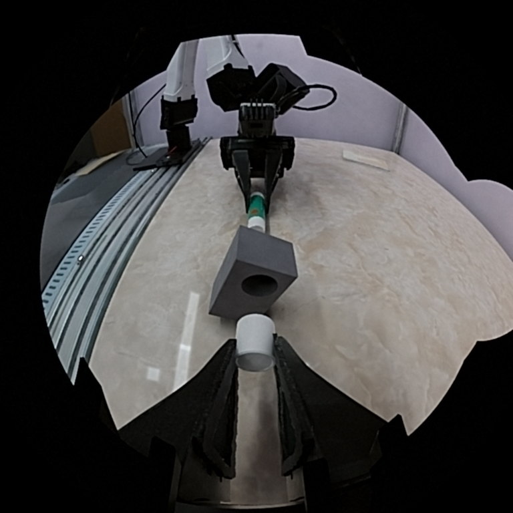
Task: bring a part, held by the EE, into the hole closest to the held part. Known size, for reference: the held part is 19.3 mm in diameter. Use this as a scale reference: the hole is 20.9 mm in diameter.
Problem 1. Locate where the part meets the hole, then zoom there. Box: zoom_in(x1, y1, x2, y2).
zoom_in(190, 260, 320, 390)
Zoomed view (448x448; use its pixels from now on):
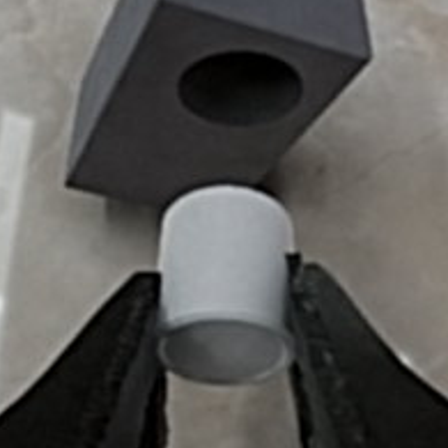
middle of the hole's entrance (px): (240, 91)
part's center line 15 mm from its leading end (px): (224, 312)
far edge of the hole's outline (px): (239, 126)
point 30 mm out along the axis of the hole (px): (240, 260)
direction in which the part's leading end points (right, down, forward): [0.02, -0.48, 0.88]
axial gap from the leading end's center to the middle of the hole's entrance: 23.5 mm
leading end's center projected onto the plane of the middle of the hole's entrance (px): (229, 105)
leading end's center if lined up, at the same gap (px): (240, 219)

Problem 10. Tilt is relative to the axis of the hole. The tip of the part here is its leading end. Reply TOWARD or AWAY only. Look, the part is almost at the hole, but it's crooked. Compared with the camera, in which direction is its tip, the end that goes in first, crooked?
AWAY

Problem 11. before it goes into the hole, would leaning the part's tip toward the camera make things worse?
no

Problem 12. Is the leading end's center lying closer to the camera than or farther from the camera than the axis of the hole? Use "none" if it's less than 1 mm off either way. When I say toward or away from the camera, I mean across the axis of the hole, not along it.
farther

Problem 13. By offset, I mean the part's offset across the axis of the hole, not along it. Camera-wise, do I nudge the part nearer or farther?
nearer
